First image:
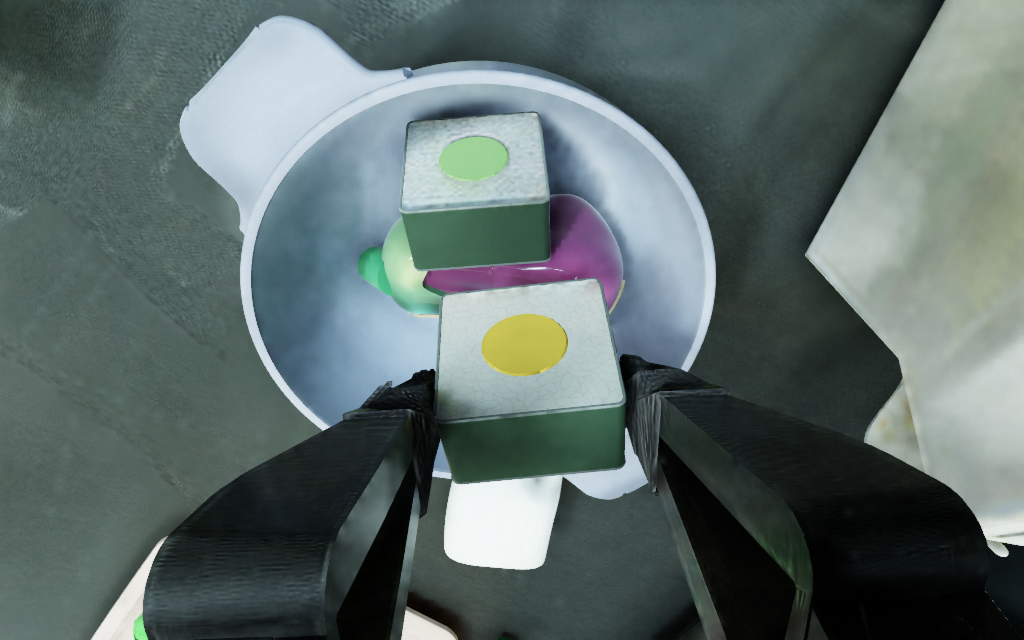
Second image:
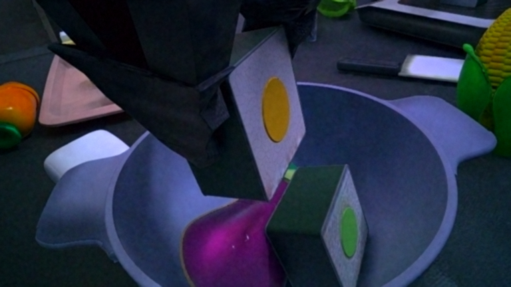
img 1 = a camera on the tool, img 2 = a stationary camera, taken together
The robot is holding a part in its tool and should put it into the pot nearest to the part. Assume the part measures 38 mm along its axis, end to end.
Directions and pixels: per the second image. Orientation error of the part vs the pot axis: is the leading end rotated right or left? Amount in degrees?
Right, 9°
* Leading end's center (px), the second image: (260, 162)
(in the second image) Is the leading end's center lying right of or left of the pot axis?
Left
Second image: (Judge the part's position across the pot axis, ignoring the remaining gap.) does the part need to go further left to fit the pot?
no
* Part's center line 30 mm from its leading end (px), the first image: (532, 416)
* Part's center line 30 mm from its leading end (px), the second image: (232, 77)
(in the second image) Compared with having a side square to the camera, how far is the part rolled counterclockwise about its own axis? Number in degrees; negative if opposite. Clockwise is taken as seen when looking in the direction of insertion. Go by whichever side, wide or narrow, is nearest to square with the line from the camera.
-33
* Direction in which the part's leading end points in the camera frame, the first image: [-0.04, -0.68, 0.73]
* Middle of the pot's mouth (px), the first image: (482, 313)
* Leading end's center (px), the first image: (524, 318)
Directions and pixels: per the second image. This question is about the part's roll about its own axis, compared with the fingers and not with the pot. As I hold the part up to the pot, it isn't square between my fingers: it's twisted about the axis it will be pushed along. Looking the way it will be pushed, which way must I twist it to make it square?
Clockwise
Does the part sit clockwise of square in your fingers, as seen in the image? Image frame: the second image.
No
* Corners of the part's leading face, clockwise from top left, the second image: (253, 132), (307, 131), (269, 206), (204, 198)
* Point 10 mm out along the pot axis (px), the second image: (269, 133)
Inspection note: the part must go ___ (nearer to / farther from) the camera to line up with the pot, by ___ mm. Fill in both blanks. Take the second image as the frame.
Farther from, 9.4 mm
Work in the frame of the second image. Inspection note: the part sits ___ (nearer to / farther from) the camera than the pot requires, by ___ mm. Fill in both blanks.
Nearer to, 9.4 mm
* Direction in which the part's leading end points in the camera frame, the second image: [0.26, 0.83, 0.50]
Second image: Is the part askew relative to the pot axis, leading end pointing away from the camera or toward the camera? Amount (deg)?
Toward, 5°
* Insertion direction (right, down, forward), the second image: [0.10, 0.80, 0.59]
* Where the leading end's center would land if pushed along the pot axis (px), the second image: (261, 174)
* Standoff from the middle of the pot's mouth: 5.1 mm
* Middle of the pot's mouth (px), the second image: (271, 155)
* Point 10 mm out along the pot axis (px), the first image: (482, 335)
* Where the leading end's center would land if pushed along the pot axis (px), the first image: (523, 307)
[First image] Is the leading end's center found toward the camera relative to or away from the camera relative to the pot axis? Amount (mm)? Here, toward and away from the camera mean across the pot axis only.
Toward, 1.1 mm
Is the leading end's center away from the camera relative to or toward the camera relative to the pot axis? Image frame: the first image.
Toward
